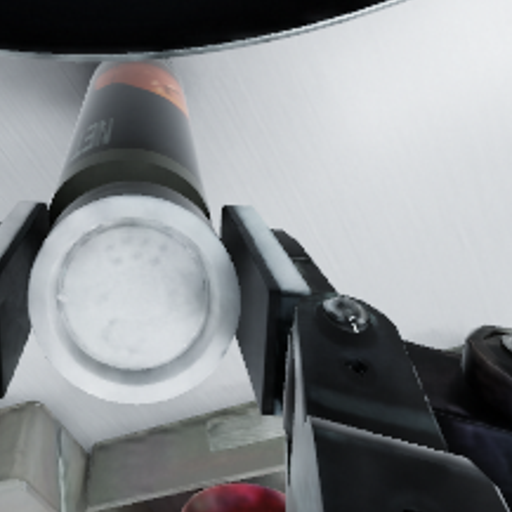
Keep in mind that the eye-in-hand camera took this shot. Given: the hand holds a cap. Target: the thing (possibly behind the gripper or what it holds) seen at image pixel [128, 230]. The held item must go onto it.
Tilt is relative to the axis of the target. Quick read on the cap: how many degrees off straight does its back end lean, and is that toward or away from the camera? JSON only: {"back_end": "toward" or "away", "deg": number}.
{"back_end": "toward", "deg": 21.4}
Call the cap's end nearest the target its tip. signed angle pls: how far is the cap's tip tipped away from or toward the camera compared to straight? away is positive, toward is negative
+21.4°
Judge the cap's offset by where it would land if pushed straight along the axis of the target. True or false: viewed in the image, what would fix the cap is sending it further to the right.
False
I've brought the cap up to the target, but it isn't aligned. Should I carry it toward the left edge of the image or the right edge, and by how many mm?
The left edge, 1.7 mm
